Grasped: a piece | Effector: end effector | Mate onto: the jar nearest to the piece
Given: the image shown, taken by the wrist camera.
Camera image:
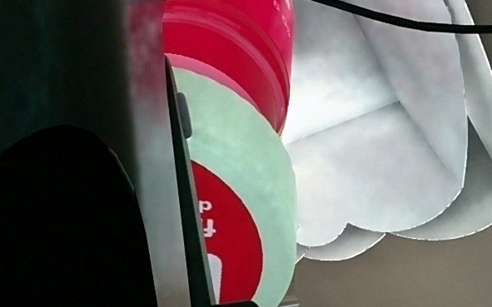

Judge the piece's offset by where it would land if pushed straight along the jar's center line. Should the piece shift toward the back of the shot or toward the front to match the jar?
Toward the back

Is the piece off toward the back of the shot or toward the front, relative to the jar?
Toward the front

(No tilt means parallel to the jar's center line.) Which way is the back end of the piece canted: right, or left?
It's canted right.

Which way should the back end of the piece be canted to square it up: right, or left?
It should be canted left.

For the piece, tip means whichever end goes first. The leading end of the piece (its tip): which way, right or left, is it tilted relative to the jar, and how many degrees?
Left, 2°
